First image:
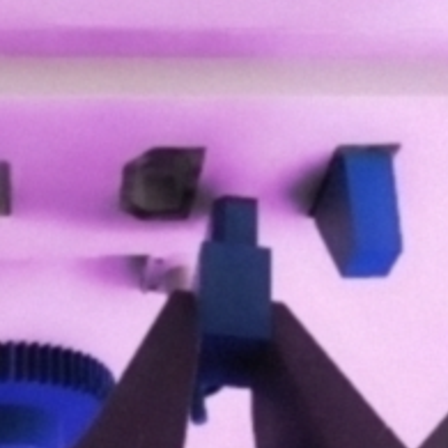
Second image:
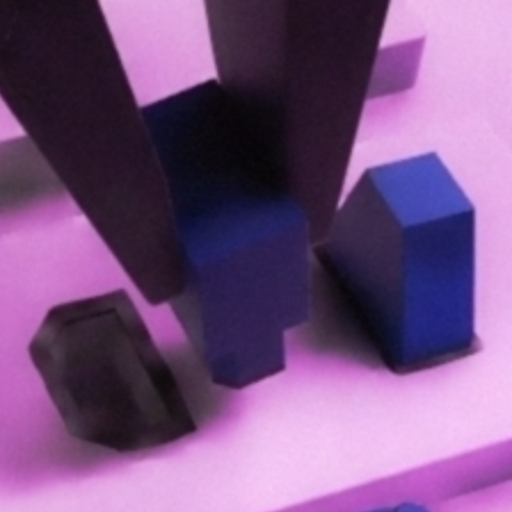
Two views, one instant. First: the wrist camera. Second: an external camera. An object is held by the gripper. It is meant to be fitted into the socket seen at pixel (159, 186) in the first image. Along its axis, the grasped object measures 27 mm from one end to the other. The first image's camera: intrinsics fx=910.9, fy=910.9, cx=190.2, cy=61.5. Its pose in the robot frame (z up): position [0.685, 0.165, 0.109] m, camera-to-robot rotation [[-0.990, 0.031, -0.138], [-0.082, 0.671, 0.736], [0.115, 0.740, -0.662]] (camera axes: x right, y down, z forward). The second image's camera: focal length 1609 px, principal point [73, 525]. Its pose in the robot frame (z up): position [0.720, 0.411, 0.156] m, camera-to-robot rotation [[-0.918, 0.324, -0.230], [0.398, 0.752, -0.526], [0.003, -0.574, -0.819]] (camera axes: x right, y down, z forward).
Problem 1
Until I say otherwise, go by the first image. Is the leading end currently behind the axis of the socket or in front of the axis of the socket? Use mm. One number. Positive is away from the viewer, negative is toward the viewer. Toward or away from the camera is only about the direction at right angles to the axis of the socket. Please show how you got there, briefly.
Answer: The first image: leading end at [229, 219], socket at [159, 186]
The second image: leading end at [221, 328], socket at [104, 372]
Let g be the gap along the axis, d the offset away from the first image's camera, and s the offset to the right in the first image
s ≈ 11.8 mm
In the first image it looks 7.6 mm out along the axis: 0.83 g + 0.56 d - 0.02 s = 7.6
In the second image it looks 5.3 mm out along the axis: 0.65 g - 0.63 d + 0.43 s = 5.3
Solving: g = 5.7 mm, d = 5.5 mm
Answer: 5.5
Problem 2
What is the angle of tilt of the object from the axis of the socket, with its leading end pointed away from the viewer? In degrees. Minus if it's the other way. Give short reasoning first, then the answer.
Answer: If it were straight, the object would be seen about 59° from end-on
It's seen about 59° from end-on
Its tail end leans 59 - 59 = 0°
Answer: 0
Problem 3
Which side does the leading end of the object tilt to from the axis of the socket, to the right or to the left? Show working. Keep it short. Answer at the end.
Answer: Leading end at [229, 219]
20 mm back along its center line: [226, 323]
If it were straight, that would be at [247, 321]
The difference has a component of 20.8 px to the left
At about 5.95 px/mm, that's 20.8 / 5.95 = 3.5 mm
Its tail end leans asin(3.5 / 20) = 10° that way, so its leading end points to the right
Answer: right
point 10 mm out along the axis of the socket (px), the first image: [164, 233]
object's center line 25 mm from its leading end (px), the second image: [206, 180]
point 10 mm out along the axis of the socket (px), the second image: [106, 313]
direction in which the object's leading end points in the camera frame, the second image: [0.14, 0.48, 0.87]
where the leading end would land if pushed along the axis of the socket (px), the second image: [218, 362]
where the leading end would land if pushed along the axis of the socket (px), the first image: [225, 193]
